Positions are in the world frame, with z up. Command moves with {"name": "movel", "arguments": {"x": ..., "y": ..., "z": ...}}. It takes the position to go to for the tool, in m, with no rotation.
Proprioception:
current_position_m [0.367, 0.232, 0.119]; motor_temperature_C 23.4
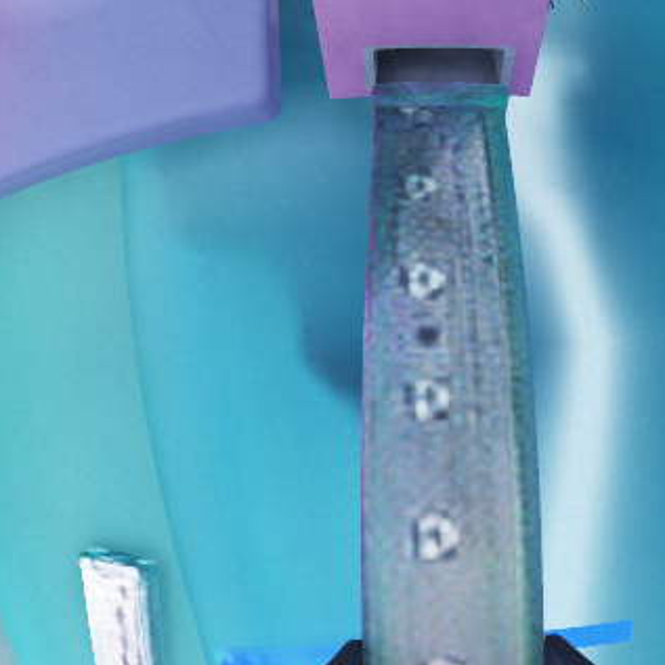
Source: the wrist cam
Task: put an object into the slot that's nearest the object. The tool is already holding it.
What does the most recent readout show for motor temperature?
23.4 C
